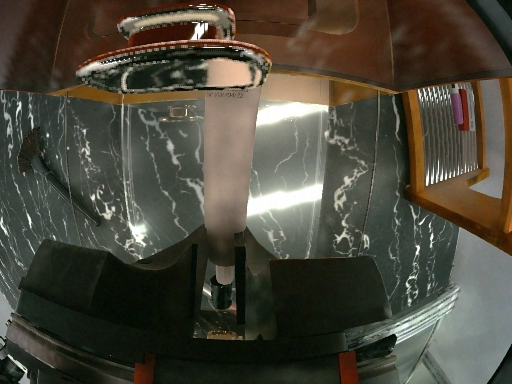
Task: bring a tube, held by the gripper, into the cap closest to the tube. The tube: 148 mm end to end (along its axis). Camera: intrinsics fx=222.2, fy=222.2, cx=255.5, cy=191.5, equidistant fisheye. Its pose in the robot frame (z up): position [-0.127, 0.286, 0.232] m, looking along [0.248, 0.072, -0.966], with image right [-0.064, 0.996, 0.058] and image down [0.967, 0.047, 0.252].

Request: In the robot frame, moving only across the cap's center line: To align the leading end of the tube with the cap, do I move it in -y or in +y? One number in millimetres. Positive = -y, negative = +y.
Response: 2.8
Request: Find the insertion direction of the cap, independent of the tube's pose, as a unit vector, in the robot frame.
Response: [1.00, 0.00, 0.02]
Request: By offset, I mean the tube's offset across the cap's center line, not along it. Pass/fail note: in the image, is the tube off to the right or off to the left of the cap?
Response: Off to the right
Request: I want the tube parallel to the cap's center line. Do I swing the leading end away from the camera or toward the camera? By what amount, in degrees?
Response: 10 deg toward
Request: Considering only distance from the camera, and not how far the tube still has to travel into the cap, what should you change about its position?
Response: Move it farther from the camera
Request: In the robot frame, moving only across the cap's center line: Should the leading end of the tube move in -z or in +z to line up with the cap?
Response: -z
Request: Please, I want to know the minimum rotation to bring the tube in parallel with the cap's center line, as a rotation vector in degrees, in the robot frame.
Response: [0, -10, 1]
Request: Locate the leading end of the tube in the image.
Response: [224, 278]
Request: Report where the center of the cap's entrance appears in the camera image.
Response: [221, 280]
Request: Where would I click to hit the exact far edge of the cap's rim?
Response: [221, 274]
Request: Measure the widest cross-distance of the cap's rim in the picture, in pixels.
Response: 19
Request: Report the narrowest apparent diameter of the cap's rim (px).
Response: 11
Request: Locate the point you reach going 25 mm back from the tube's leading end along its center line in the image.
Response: [224, 253]
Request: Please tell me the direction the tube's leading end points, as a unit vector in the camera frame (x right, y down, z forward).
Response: [-0.08, 0.91, 0.40]
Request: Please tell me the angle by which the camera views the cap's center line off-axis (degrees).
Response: 54
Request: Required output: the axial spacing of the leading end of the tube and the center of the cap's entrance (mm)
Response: 3.7
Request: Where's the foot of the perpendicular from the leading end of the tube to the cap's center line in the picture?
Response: [221, 276]
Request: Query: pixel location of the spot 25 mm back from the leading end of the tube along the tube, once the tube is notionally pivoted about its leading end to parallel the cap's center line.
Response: [224, 249]
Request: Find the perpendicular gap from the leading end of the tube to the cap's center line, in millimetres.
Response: 4.1
